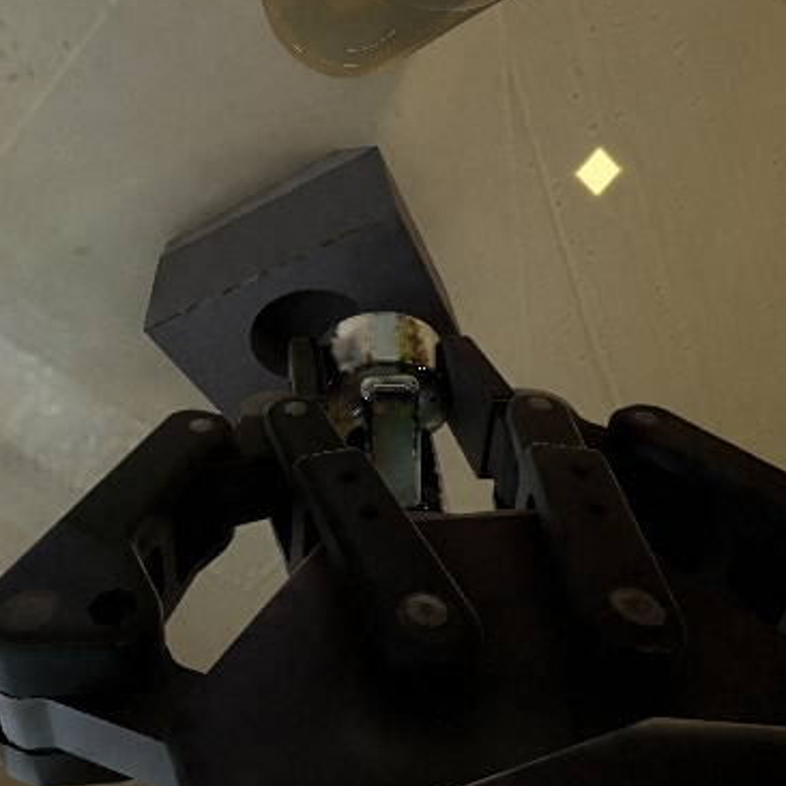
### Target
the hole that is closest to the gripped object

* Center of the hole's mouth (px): (310, 338)
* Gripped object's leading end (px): (376, 357)
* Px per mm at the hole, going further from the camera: 2.5
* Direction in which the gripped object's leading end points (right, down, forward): [0.01, -0.72, 0.69]
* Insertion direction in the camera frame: [-0.03, -0.67, 0.74]
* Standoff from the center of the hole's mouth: 15.2 mm
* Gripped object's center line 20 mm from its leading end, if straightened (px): (386, 410)
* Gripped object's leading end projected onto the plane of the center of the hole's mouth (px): (370, 322)
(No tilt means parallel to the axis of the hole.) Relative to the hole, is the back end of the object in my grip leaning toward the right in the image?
No
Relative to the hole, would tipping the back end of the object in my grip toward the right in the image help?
Yes
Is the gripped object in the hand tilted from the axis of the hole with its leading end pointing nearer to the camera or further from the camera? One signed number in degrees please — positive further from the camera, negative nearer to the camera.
-4
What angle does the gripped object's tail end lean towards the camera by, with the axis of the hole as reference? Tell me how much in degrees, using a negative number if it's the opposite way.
-4
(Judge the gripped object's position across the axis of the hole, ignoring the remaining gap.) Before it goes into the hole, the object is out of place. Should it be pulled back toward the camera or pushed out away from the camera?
Pushed out
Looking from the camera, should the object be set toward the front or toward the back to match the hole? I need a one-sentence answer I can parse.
It should be set toward the back.
